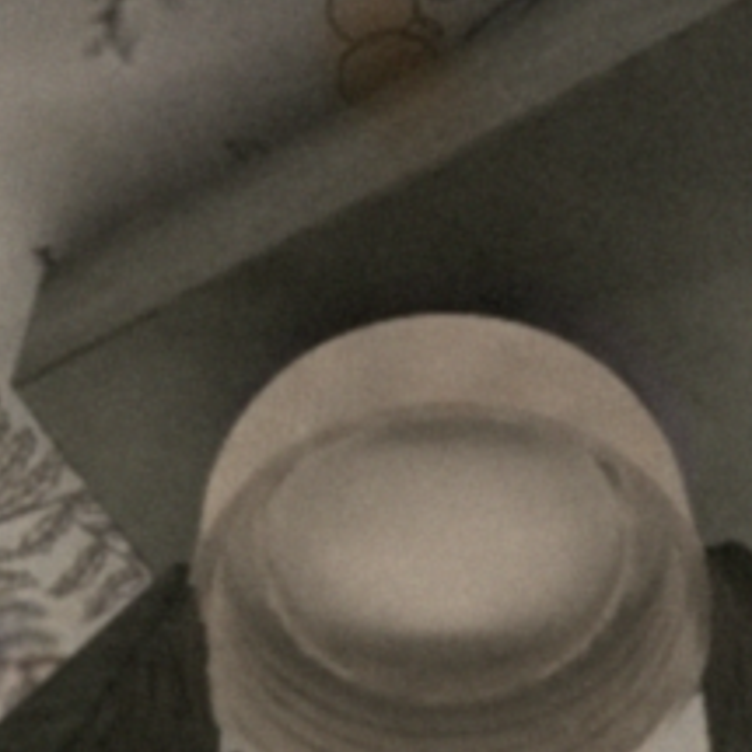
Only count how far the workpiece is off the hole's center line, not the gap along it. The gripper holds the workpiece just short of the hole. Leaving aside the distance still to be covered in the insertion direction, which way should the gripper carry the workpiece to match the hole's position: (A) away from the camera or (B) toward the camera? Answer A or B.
A

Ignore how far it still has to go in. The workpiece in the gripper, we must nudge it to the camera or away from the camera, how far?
Away from the camera, 10.2 mm.

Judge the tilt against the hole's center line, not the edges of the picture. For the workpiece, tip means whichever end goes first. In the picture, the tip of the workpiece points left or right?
right

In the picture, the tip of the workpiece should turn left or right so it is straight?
left

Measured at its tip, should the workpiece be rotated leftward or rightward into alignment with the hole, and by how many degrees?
Leftward, 3°

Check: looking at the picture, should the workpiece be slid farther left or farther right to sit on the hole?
Farther right
